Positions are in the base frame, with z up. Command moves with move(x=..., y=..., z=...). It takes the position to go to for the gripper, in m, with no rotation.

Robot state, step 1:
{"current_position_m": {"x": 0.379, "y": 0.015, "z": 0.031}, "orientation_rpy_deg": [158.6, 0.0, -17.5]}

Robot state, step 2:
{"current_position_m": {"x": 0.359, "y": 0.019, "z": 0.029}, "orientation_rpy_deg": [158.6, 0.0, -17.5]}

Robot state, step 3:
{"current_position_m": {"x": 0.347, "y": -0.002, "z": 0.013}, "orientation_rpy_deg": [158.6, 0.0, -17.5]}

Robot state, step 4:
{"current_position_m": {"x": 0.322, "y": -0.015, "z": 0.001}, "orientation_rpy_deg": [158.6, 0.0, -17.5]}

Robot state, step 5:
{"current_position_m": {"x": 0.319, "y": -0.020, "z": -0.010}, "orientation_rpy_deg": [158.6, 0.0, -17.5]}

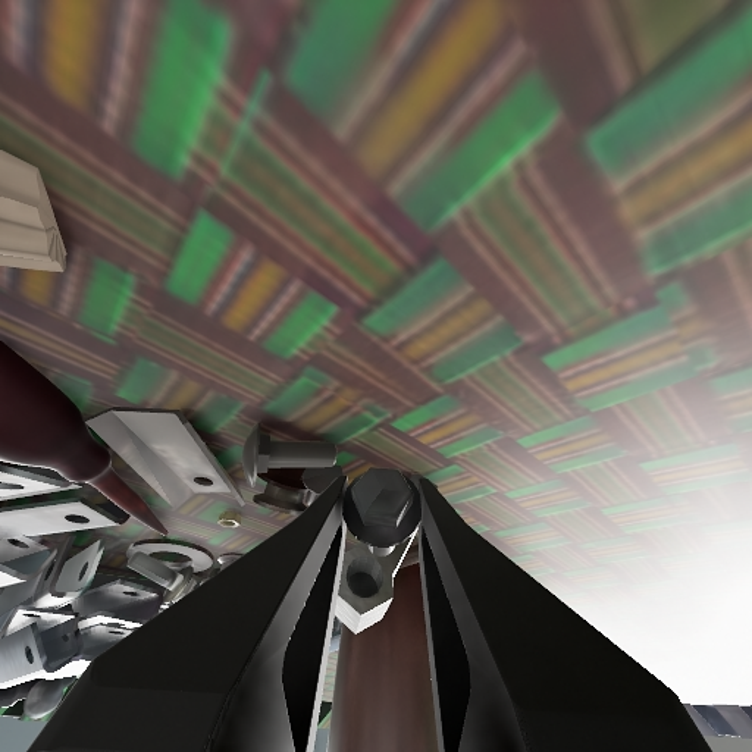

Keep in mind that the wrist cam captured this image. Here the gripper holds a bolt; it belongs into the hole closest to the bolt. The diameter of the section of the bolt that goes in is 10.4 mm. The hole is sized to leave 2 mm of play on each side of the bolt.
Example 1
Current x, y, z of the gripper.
{"x": 0.319, "y": -0.020, "z": -0.010}
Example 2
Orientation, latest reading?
[158.6, 0.0, -17.5]
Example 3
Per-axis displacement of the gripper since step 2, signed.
{"x": -0.040, "y": -0.039, "z": -0.039}
